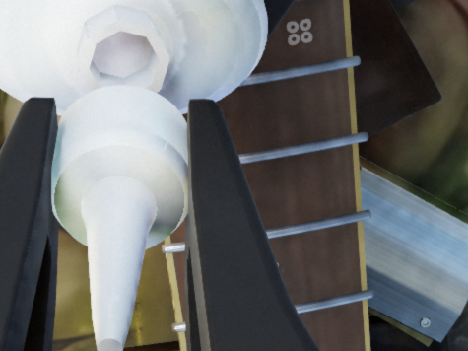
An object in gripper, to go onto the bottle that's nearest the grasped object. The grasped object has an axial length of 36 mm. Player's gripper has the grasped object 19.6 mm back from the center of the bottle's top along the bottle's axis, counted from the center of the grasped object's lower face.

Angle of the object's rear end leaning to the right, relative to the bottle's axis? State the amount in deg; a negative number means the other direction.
-8.2

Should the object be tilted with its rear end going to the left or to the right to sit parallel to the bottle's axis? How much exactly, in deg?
8.2° right

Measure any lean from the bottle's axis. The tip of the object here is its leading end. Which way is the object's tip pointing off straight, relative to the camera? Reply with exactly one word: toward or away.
toward

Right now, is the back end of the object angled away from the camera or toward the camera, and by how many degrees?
Away from the camera, 7.9 degrees

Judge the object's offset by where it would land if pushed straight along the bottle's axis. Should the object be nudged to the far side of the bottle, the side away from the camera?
No

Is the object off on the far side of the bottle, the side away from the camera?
Yes

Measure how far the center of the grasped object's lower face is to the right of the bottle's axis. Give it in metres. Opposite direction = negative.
-0.002

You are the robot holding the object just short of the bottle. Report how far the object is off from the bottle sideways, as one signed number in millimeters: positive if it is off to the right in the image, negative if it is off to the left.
-2 mm

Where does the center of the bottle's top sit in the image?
(124, 63)

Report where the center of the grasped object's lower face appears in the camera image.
(122, 145)

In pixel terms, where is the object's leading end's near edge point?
(107, 86)

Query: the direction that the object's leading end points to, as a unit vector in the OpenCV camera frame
[0.00, -0.42, 0.91]

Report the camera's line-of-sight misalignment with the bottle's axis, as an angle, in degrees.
19.2

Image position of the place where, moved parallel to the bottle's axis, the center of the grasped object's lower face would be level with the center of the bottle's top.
(111, 89)

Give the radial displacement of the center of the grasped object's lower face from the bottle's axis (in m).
0.004
